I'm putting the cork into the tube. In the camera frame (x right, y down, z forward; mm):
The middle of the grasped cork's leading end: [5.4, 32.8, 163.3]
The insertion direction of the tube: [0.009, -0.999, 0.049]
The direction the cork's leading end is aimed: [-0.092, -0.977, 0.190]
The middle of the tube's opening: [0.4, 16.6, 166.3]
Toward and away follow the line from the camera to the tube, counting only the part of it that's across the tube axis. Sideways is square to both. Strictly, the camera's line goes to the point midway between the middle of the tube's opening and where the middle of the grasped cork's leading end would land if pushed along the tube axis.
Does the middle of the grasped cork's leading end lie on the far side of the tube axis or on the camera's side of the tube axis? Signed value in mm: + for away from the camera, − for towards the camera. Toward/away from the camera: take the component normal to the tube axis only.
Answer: -2
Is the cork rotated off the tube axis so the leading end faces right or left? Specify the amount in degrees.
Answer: 6° left
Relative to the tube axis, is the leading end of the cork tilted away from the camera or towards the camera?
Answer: away
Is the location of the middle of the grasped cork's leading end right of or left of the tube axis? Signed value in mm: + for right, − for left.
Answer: 5
